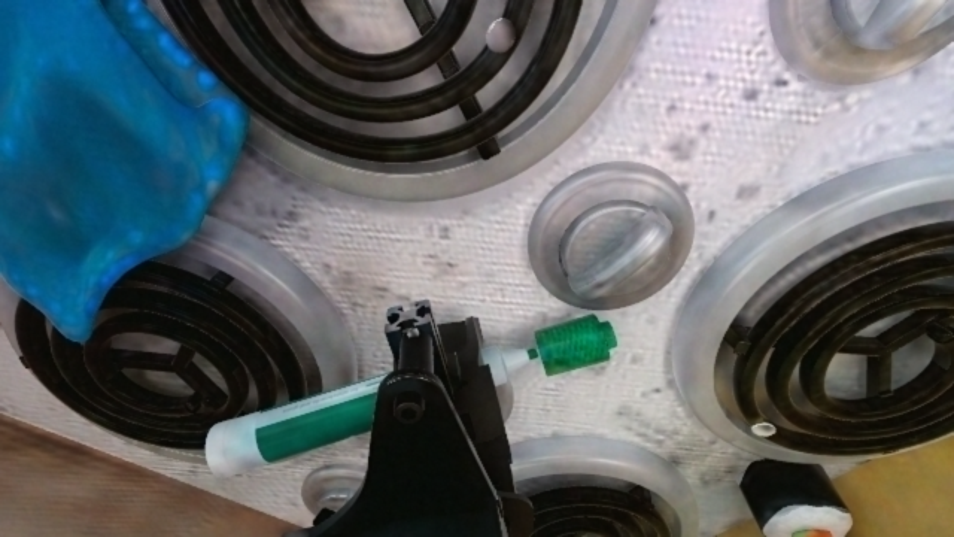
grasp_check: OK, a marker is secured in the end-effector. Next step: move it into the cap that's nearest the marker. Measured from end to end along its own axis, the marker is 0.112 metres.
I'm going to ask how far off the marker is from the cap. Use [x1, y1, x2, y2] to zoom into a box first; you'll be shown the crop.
[450, 290, 600, 440]
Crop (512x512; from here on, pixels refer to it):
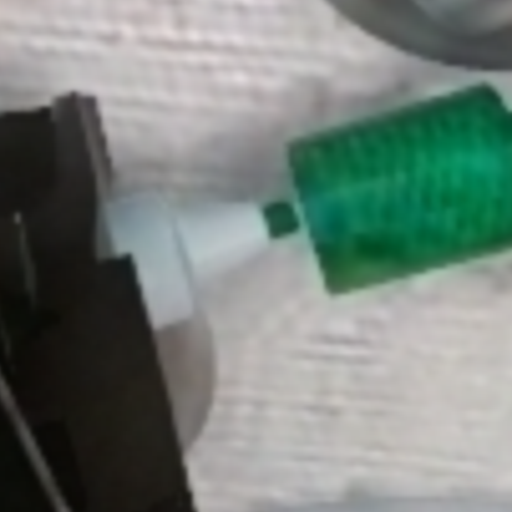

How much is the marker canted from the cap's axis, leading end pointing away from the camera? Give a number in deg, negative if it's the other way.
+11

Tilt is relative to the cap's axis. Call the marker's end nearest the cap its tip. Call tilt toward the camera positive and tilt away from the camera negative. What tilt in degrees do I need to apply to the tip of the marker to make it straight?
+11°

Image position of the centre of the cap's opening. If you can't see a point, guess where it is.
[305, 218]

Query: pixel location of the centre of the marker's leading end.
[294, 214]

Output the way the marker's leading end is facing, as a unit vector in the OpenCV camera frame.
[0.96, -0.27, 0.10]

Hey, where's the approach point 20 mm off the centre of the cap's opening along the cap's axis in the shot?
[128, 267]

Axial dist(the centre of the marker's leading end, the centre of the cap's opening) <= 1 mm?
yes

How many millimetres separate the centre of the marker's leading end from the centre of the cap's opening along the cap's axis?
0.9 mm

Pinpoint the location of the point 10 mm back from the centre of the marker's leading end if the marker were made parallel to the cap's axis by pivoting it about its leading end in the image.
[204, 240]

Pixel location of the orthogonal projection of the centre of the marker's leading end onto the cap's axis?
[296, 221]

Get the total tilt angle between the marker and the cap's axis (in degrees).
11
